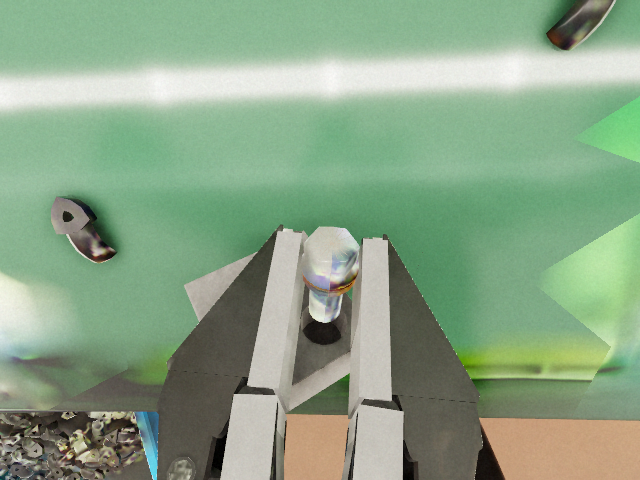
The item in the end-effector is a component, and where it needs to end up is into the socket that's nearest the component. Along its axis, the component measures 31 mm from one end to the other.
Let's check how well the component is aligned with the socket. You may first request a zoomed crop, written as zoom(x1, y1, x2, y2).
zoom(240, 190, 410, 360)
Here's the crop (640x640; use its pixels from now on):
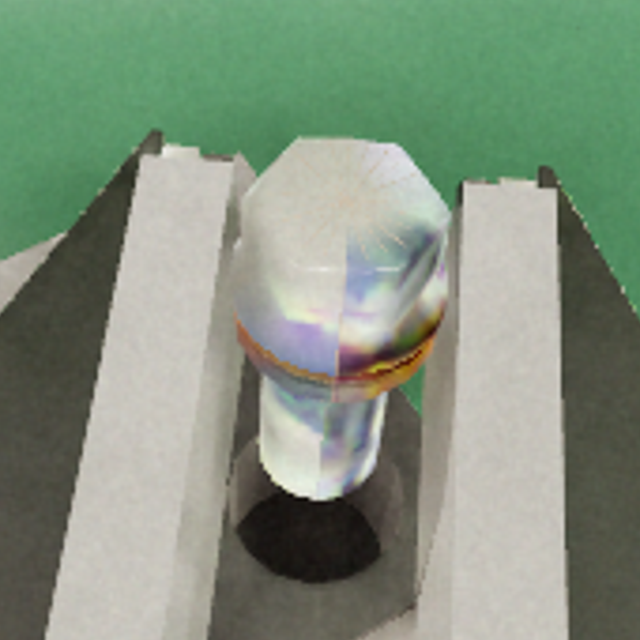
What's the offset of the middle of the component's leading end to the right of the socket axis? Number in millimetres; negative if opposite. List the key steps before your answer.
Leading end at (317, 451), socket at (315, 495)
Gap along the axis ≈ 10.5 mm
Pushed straight in, it lands at (311, 497)
Its miss has a component of 4.1 px to the left
Scale that way ≈ 11.32 px/mm
Offset = 4.1 / 11.32 = 0.4 mm
So: -0.4
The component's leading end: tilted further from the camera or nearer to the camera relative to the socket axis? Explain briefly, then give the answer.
Leading end at (317, 451)
30 mm back along its center line: (345, 208)
If it were straight, that would be at (344, 267)
The difference has a component of 61.4 px further from the camera
At about 13.35 px/mm, that's 61.4 / 13.35 = 4.6 mm
Its back end leans asin(4.6 / 30) = 9° that way, so its leading end points nearer to the camera
So: Nearer
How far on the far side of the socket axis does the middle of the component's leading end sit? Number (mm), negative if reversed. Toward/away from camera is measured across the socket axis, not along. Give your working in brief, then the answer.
Leading end at (317, 451), socket at (315, 495)
Gap along the axis ≈ 10.5 mm
Pushed straight in, it lands at (311, 497)
Its miss has a component of 2.8 px nearer to the camera
Scale that way ≈ 10.87 px/mm
Offset = 2.8 / 10.87 = 0.3 mm
So: -0.3
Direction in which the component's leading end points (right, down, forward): [-0.05, 0.67, 0.74]
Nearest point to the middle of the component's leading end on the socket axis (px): (322, 449)
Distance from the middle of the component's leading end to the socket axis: 0.4 mm
